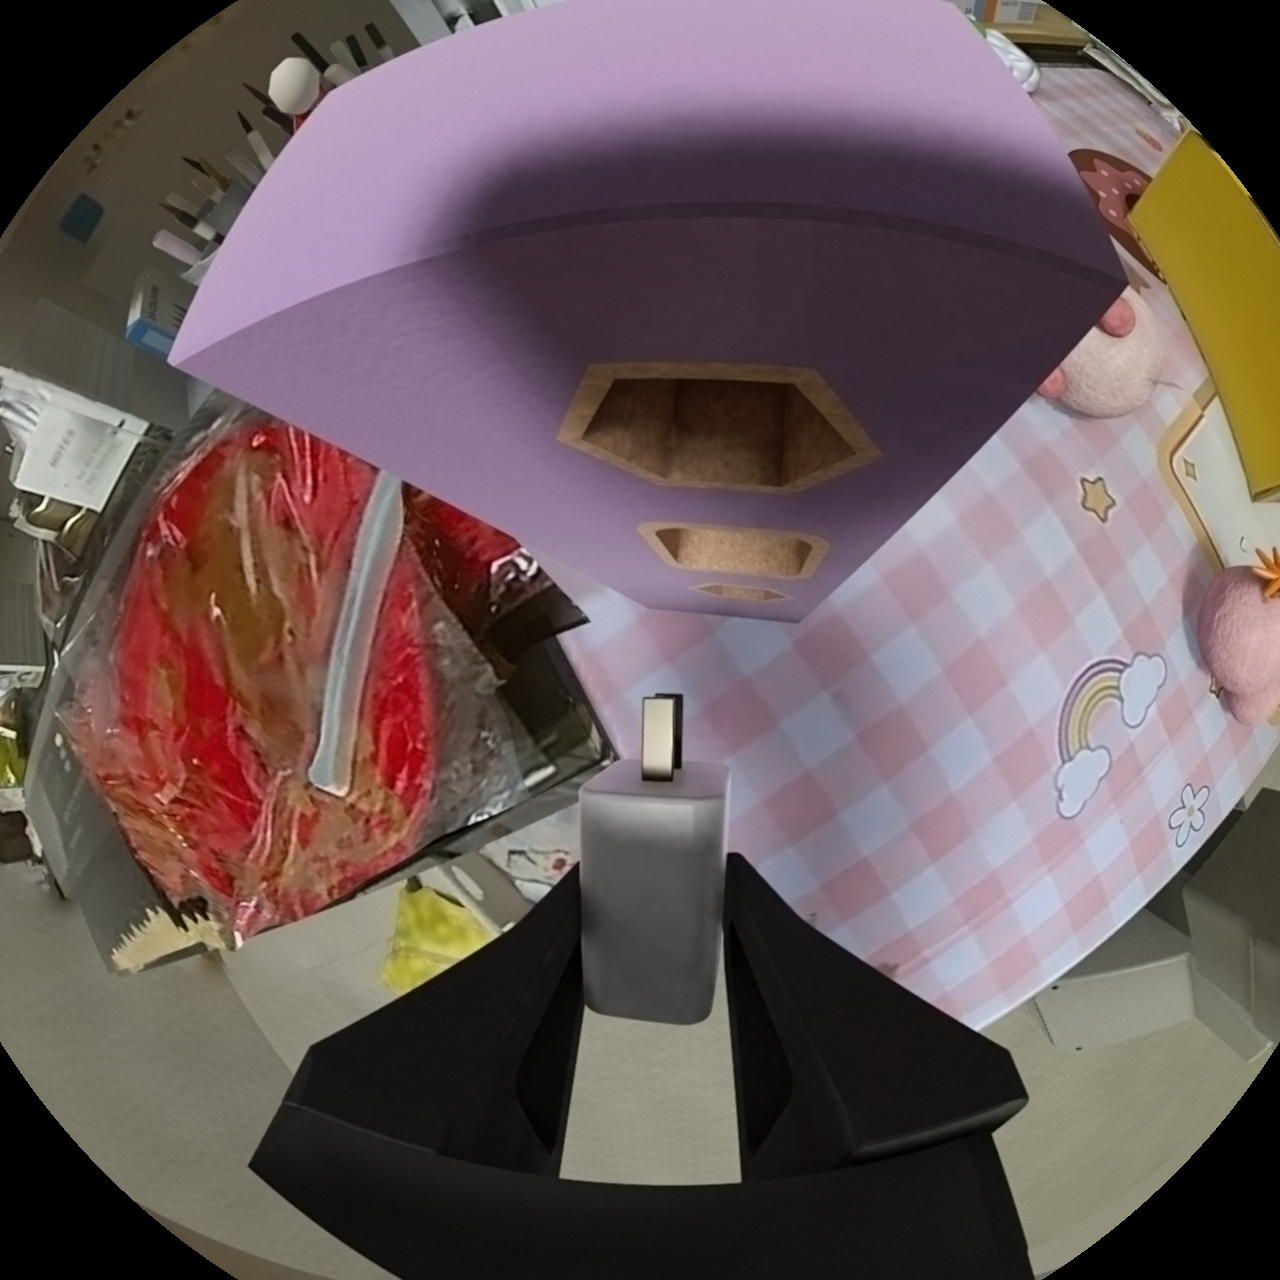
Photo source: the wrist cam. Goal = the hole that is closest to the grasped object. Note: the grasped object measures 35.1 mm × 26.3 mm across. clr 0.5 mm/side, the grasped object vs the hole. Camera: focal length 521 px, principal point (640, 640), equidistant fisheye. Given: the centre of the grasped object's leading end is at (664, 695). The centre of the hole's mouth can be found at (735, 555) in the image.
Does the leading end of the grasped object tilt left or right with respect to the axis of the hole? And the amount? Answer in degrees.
6 degrees left
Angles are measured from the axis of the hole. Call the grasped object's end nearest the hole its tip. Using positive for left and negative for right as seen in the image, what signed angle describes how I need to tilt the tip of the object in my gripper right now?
-6°
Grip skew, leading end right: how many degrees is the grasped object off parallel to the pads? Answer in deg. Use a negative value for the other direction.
0
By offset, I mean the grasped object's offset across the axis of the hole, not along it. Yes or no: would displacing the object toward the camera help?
Yes
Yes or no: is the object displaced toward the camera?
No
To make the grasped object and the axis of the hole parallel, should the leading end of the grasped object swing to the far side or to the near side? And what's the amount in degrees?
1 degree to the near side
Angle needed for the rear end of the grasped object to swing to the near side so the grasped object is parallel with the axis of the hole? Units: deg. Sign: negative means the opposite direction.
-1
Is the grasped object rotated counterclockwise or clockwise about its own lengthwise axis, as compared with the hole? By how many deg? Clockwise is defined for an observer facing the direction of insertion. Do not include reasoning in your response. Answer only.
0 degrees
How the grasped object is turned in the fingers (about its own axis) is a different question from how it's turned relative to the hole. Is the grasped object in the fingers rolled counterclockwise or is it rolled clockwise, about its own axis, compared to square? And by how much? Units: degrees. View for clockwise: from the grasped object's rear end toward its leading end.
9 degrees counterclockwise
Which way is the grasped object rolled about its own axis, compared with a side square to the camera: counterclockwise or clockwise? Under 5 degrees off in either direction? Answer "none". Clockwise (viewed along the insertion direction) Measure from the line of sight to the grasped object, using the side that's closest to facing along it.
Counterclockwise
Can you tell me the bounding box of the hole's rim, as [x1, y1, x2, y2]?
[649, 526, 816, 577]
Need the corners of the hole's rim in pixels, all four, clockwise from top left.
(649, 526), (816, 540), (797, 577), (679, 566)
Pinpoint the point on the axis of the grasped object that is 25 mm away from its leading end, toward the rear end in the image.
(662, 817)
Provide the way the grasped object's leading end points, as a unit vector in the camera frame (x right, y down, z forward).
[0.01, -1.00, 0.05]
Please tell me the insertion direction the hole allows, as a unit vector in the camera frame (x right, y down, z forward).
[0.11, -0.99, 0.02]
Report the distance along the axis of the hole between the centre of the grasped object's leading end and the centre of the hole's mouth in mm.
29 mm
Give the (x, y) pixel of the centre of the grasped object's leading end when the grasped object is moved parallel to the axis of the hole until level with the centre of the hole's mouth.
(680, 552)
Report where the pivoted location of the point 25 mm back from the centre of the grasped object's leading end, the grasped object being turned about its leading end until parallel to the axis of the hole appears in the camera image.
(649, 816)
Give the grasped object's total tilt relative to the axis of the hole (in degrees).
6
